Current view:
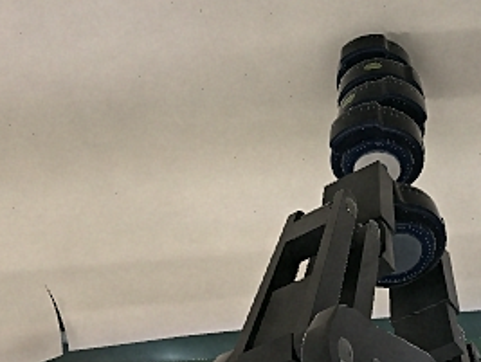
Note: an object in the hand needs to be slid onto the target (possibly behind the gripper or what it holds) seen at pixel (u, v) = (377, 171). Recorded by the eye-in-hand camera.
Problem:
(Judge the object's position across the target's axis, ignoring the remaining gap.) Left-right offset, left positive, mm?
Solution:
-2.6 mm
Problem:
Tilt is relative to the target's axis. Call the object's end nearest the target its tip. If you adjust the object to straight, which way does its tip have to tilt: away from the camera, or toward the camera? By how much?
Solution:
Toward the camera, 8 degrees
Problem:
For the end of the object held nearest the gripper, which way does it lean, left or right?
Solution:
right
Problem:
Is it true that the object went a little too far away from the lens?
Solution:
Yes
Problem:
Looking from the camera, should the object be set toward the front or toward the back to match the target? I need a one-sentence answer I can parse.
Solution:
It should be set toward the front.
